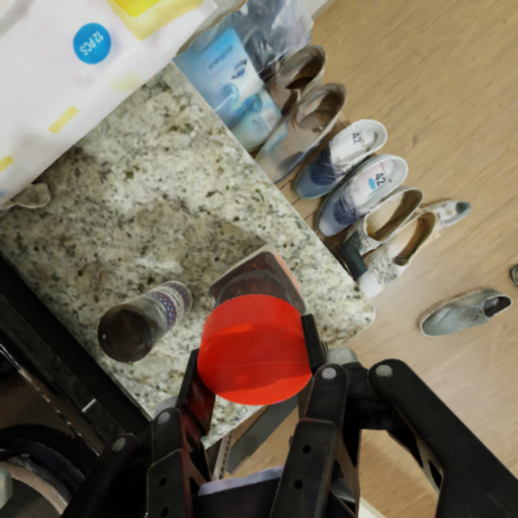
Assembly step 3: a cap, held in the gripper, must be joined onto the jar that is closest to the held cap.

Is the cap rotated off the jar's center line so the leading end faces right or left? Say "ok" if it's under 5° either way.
left

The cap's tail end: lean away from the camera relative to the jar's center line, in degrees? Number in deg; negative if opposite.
21

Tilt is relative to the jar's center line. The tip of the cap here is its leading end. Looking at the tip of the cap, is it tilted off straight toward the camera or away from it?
Toward

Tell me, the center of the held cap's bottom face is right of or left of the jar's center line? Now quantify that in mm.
right, 4 mm

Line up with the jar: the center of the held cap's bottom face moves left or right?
left
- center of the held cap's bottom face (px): (254, 336)
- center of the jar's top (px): (252, 318)
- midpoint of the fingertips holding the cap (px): (257, 340)
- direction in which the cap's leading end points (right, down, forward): [-0.02, -0.49, 0.87]
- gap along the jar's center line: 27 mm
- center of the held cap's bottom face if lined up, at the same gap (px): (248, 333)
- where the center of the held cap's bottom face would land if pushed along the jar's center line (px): (258, 320)
